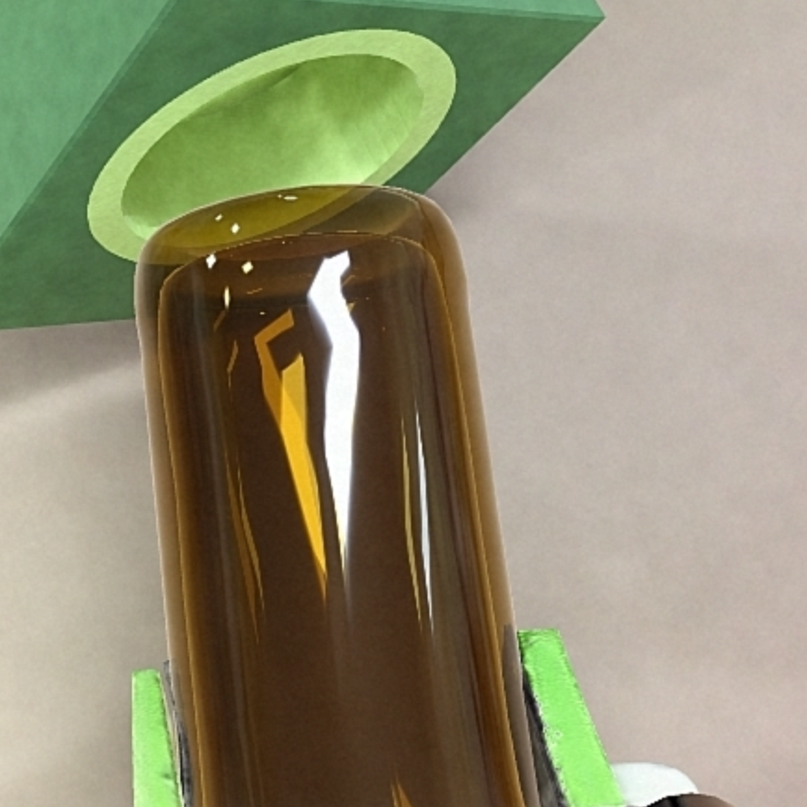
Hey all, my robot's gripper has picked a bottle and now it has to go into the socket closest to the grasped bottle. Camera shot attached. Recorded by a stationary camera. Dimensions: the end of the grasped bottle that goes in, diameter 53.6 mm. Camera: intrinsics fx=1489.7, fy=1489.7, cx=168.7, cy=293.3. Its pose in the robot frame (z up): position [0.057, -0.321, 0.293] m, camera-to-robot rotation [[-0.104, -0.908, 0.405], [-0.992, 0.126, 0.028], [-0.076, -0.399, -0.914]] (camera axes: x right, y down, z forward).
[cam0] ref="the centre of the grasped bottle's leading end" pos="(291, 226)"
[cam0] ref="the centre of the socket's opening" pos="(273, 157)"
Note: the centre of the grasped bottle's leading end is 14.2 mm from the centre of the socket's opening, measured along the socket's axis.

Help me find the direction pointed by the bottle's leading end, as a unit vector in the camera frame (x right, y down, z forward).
[-0.10, -0.96, 0.24]

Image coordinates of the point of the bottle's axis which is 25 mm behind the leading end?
(309, 375)

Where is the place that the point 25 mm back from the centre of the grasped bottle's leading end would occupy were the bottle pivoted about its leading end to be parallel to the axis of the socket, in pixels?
(352, 358)

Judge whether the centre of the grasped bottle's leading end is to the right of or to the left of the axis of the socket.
Left

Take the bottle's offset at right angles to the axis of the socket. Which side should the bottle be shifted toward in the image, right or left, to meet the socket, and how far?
Right, 2.1 mm

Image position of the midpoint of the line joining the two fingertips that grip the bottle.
(340, 684)

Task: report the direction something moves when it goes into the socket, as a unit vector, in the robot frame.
[0.97, 0.25, 0.00]

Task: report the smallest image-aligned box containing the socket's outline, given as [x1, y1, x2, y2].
[121, 54, 422, 247]

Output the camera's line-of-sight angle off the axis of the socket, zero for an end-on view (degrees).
63

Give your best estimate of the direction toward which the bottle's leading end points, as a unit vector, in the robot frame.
[0.99, -0.02, 0.17]

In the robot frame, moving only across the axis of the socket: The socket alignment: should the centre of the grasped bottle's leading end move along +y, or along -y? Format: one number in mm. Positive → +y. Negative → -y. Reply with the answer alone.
-2.6

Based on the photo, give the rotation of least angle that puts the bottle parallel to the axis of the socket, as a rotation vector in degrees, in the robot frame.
[-2, 9, 16]

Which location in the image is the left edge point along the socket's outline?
(127, 226)

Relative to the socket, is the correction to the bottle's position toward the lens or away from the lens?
Away from the lens

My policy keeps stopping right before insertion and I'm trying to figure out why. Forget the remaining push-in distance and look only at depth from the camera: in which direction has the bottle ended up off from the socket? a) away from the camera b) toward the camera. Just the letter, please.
b

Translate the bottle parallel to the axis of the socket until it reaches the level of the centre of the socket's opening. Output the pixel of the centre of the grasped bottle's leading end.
(258, 155)

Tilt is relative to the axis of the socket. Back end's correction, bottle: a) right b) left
a

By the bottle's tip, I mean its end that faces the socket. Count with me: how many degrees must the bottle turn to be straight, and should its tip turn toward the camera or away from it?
7 degrees, away from the camera.

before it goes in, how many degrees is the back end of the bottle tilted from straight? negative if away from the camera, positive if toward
-7°
